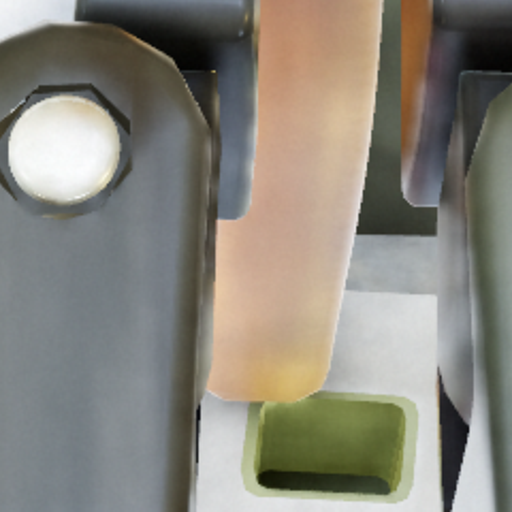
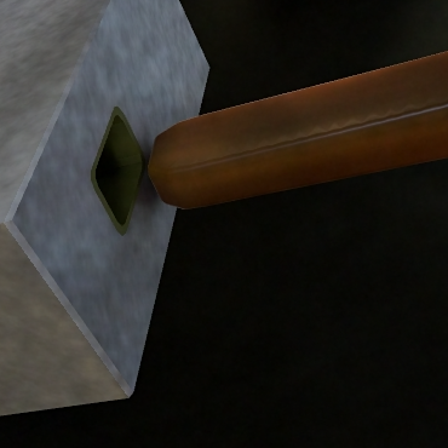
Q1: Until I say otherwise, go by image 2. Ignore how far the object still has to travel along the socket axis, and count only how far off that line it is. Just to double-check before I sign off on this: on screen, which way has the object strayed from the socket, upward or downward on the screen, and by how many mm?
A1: Downward, 1.2 mm

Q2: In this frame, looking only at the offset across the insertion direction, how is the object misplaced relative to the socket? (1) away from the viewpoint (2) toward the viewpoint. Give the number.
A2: 1

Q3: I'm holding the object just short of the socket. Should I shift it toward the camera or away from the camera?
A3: I should shift it toward the camera.

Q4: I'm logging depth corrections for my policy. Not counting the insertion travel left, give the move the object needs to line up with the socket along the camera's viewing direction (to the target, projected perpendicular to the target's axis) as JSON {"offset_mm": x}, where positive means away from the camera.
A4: {"offset_mm": -8.4}

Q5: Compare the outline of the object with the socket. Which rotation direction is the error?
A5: Counterclockwise

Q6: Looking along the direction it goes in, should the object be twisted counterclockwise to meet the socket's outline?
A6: No.
